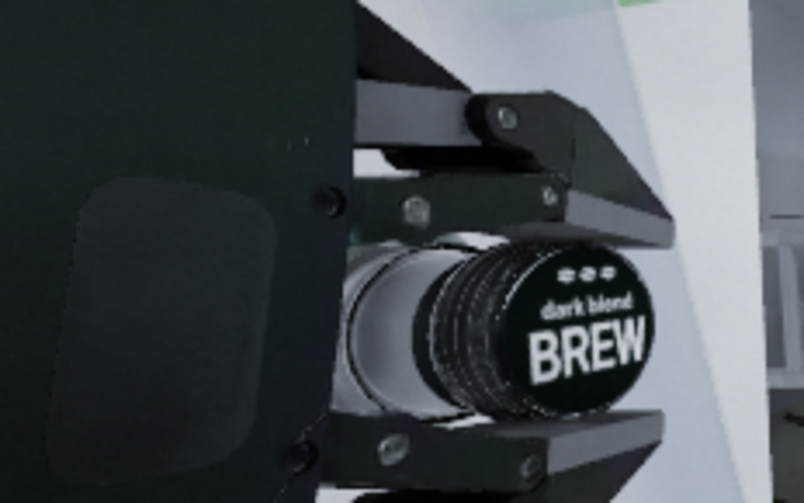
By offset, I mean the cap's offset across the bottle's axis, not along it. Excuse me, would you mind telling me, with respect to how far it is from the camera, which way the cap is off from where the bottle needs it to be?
Too far from the camera
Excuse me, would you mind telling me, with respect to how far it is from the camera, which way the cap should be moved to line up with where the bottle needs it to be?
Nearer the camera
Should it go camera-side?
Yes.
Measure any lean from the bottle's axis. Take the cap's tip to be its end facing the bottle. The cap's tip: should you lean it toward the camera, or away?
toward
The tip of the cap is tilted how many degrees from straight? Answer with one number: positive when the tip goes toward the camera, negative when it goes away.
-3°
